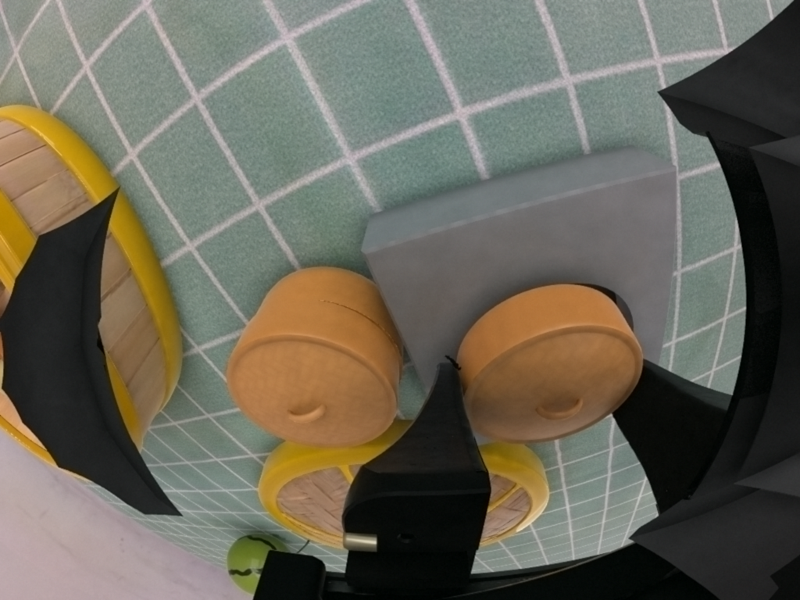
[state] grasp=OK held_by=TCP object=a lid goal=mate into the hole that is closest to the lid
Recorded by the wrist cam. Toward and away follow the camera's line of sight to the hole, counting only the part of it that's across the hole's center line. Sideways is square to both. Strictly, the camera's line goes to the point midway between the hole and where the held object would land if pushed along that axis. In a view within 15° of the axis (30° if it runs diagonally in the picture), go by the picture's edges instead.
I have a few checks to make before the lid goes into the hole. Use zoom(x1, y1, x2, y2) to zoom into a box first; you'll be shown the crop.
zoom(360, 130, 740, 510)
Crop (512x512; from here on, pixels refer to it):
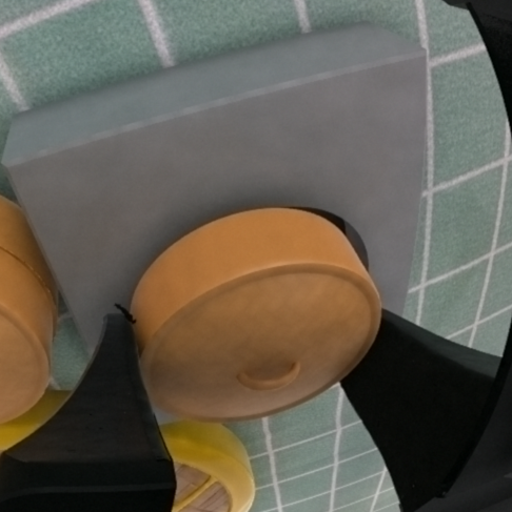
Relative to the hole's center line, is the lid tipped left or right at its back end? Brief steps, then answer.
Leading end at (247, 304)
20 mm back along its center line: (267, 366)
If it were straight, that would be at (268, 363)
The difference has a component of 2.8 px left
At about 4.28 px/mm, that's 2.8 / 4.28 = 0.7 mm
Its back end leans asin(0.7 / 20) = 2° that way, so its leading end points right
Final answer: left
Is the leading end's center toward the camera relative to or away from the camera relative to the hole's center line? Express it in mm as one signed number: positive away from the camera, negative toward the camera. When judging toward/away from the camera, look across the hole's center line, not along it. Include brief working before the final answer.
Leading end at (247, 304), hole at (268, 303)
Gap along the axis ≈ 5.1 mm
Pushed straight in, it lands at (242, 291)
Its miss has a component of 21.6 px toward the camera
Scale that way ≈ 2.48 px/mm
Offset = 21.6 / 2.48 = 8.7 mm
Final answer: -8.7
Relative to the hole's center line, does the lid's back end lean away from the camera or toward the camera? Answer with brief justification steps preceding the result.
Leading end at (247, 304)
20 mm back along its center line: (267, 366)
If it were straight, that would be at (268, 363)
The difference has a component of 2.8 px away from the camera
At about 2.43 px/mm, that's 2.8 / 2.43 = 1.2 mm
Its back end leans asin(1.2 / 20) = 3° that way, so its leading end points toward the camera
Final answer: away
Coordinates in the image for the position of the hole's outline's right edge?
(367, 256)
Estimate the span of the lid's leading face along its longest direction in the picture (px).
234 px
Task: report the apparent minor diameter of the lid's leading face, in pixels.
152 px
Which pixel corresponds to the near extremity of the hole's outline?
(235, 220)
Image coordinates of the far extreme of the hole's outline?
(290, 362)
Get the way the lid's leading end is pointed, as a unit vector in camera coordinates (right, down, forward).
[0.02, -0.62, 0.78]
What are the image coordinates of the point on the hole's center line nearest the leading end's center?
(274, 315)
